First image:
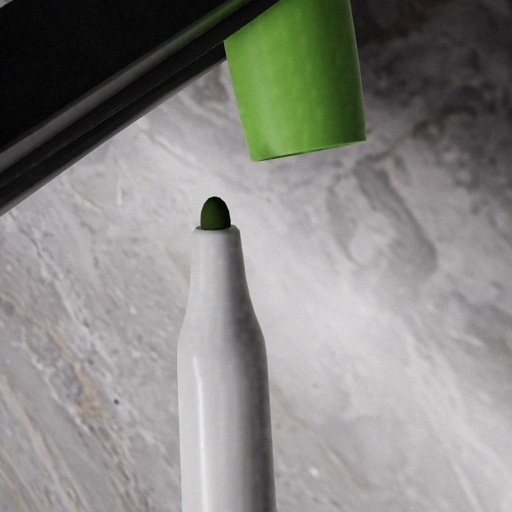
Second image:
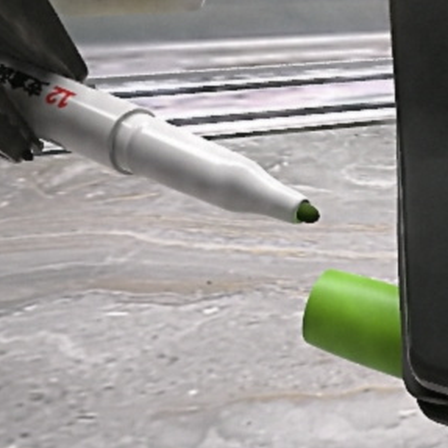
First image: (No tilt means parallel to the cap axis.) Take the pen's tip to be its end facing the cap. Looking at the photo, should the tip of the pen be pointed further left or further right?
It should be pointed further left.
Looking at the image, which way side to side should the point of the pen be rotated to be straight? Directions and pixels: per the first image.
Left
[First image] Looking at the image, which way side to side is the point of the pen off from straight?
Right
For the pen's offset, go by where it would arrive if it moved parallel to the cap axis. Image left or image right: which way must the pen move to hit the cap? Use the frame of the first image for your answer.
Image right
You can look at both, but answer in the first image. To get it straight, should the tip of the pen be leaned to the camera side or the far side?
Lean it 7° to the far side.
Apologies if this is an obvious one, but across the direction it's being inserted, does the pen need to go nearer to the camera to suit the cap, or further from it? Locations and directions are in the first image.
further
